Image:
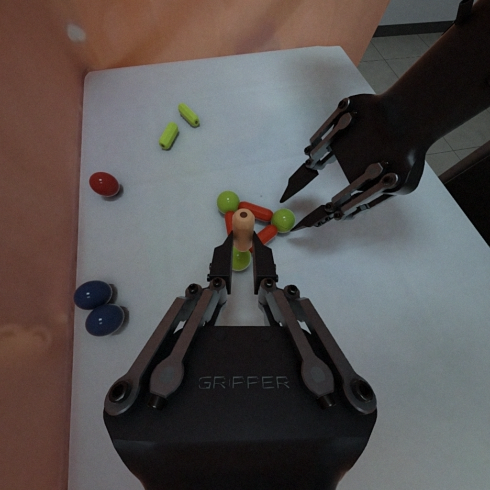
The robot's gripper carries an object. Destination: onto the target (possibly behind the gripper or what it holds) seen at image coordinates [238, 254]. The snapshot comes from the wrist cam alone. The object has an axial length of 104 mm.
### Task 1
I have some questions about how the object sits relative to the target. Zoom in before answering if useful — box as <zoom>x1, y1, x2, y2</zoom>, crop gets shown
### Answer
<zoom>180, 210, 280, 310</zoom>
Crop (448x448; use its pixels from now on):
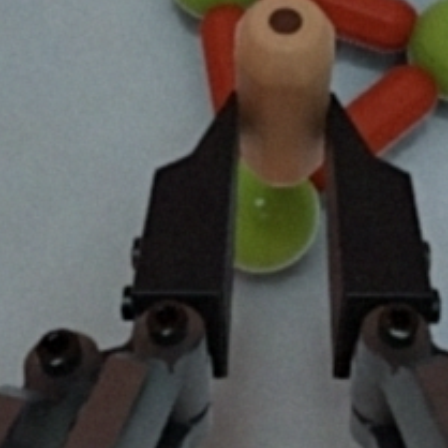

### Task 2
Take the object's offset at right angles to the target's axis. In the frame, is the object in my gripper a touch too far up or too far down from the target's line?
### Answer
down

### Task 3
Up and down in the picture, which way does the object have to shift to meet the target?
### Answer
Up

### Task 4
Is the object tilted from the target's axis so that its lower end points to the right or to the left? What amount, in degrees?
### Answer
0.6° right

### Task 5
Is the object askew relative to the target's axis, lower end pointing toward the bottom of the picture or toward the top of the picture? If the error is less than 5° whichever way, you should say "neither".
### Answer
down

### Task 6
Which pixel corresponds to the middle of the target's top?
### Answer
(260, 197)

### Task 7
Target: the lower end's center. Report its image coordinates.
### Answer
(280, 210)

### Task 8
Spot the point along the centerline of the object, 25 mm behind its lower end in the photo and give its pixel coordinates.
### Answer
(281, 165)

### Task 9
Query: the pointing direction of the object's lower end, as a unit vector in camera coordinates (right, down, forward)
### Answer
[-0.02, 0.48, 0.88]

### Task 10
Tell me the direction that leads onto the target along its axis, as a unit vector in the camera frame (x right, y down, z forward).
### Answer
[-0.03, 0.31, 0.95]

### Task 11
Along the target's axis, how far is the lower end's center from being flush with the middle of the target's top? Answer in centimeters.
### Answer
Hard to tell when looking along the axis: about 0.00 to 1.80 cm. A look from the side would settle it.

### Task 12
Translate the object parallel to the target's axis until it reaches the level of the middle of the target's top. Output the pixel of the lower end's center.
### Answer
(279, 217)

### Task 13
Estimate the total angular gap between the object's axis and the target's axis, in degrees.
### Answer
10.7
